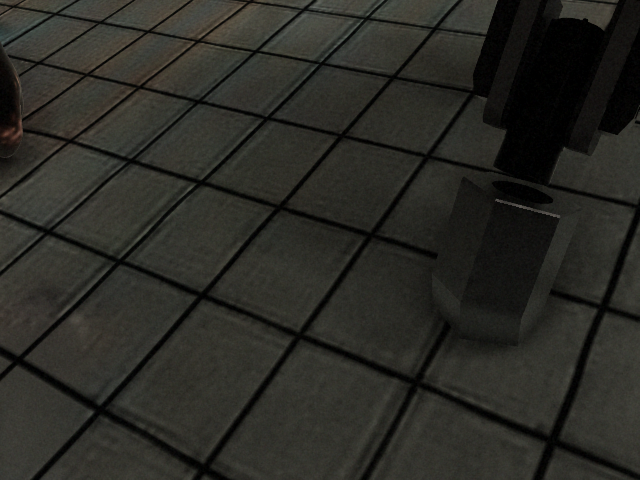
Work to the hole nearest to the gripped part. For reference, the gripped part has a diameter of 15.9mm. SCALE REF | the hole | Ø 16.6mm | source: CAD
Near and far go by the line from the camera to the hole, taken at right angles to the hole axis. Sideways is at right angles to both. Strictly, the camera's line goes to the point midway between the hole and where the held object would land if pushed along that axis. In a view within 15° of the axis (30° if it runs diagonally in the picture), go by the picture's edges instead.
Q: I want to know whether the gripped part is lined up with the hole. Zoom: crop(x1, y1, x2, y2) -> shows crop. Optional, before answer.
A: crop(350, 0, 640, 290)
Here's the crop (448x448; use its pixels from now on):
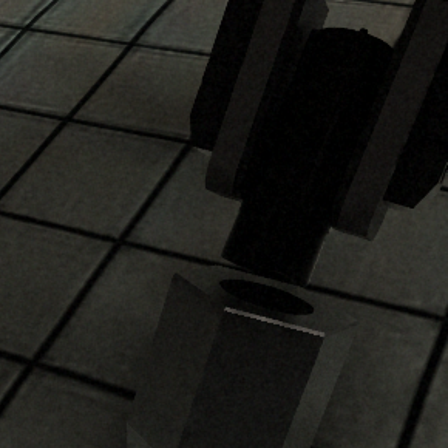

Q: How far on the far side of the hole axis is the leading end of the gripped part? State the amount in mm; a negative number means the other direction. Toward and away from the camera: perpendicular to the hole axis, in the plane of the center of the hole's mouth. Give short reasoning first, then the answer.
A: Leading end at (262, 270), hole at (266, 296)
Gap along the axis ≈ 3.5 mm
Pushed straight in, it lands at (256, 289)
Its miss has a component of 3.6 px away from the camera
Scale that way ≈ 1.33 px/mm
Offset = 3.6 / 1.33 = 2.7 mm
=> 2.7

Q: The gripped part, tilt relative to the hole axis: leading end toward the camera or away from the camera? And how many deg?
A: Toward, 18°
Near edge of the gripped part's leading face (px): (265, 266)
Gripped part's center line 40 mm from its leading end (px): (352, 52)
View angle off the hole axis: 77°
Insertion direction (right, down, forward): [-0.21, 0.90, 0.38]
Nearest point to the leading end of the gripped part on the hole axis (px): (273, 277)
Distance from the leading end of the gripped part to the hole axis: 3.3 mm
